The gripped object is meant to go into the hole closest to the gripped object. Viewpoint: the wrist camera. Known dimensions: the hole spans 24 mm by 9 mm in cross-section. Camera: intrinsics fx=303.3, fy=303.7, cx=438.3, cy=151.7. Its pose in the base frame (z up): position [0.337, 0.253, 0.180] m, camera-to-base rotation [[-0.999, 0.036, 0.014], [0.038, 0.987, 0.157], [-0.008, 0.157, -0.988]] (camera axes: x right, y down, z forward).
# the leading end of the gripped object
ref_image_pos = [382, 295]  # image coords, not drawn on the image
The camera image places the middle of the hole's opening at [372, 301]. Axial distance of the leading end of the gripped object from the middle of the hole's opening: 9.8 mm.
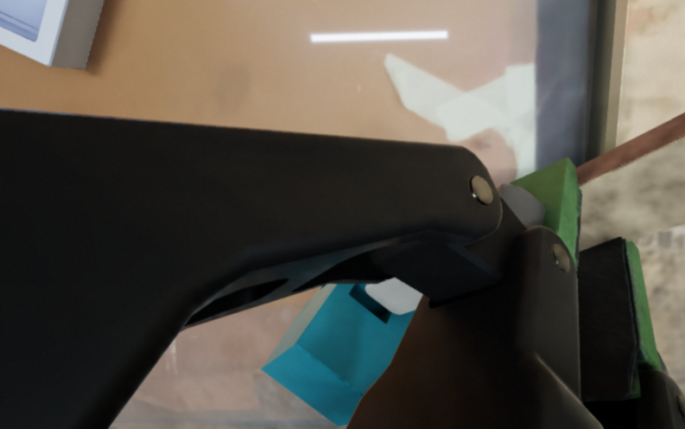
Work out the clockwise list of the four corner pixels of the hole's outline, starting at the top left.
[358, 279], [394, 308], [386, 324], [348, 294]
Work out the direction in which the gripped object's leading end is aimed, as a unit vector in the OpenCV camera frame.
[-0.67, 0.50, 0.55]
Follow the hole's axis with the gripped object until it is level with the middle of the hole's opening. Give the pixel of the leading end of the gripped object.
[372, 302]
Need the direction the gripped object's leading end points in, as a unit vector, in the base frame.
[0.70, 0.55, -0.46]
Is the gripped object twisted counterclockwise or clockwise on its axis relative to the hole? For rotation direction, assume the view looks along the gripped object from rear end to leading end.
counterclockwise
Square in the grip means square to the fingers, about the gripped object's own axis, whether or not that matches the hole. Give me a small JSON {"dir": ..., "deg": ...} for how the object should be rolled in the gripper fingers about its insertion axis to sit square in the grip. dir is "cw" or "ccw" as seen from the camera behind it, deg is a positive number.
{"dir": "cw", "deg": 12}
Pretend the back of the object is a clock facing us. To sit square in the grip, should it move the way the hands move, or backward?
It should move the way the hands move, 12°.
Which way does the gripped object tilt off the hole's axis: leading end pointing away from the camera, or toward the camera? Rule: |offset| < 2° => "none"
none
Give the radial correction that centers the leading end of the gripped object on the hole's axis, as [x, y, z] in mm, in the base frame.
[0.3, -0.4, -0.2]
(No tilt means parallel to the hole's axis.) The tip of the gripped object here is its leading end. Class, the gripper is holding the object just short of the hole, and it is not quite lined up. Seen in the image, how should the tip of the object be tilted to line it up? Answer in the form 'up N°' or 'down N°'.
down 7°
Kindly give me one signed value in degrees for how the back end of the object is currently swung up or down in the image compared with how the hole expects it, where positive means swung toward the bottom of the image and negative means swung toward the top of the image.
+7°
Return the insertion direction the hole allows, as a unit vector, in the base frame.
[0.63, 0.65, -0.44]
